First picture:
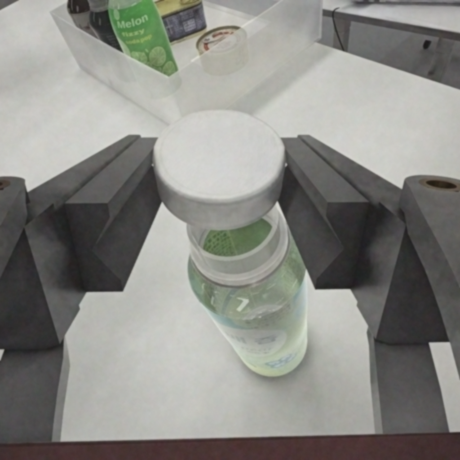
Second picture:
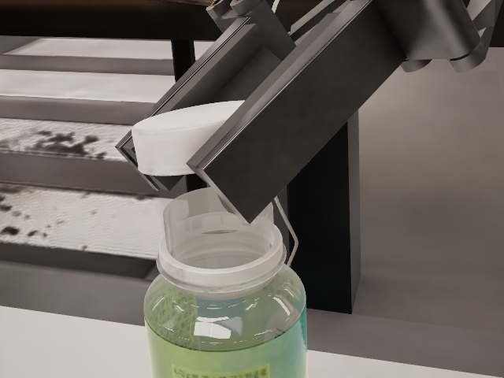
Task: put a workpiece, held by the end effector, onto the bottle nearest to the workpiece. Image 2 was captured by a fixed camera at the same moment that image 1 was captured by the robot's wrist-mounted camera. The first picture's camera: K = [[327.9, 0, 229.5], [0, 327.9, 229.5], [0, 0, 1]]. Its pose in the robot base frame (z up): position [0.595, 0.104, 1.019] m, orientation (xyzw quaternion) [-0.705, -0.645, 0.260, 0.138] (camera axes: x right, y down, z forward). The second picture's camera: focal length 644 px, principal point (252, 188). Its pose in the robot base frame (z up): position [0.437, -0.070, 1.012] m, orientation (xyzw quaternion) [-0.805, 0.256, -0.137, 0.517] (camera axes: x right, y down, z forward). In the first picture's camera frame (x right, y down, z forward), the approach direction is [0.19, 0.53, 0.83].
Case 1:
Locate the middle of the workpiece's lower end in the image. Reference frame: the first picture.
(219, 179)
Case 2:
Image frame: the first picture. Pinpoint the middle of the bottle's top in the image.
(231, 219)
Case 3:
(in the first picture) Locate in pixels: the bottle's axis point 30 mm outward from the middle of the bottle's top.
(212, 162)
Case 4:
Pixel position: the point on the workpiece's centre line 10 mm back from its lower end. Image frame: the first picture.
(219, 156)
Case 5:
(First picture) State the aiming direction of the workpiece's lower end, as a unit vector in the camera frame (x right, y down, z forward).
[-0.01, 0.55, 0.83]
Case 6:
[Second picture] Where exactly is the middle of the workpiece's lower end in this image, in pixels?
(205, 155)
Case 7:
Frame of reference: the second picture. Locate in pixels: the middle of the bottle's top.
(218, 209)
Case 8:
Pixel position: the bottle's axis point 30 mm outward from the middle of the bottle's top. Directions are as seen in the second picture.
(211, 119)
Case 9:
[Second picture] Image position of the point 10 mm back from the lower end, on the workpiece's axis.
(199, 123)
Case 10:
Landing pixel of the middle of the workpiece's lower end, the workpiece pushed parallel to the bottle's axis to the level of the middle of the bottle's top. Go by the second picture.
(210, 212)
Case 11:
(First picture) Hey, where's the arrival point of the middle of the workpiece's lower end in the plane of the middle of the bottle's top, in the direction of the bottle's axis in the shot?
(230, 212)
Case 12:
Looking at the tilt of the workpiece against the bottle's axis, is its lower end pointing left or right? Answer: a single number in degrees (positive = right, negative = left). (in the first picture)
-12
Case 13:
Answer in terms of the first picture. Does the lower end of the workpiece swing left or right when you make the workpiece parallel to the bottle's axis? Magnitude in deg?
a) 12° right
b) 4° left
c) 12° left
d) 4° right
a
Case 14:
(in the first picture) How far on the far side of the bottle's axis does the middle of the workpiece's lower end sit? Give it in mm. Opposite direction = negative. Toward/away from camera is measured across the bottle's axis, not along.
3
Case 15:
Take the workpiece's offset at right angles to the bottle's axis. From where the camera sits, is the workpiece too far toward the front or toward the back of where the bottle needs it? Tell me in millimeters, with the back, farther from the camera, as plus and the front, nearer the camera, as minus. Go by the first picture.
+3 mm
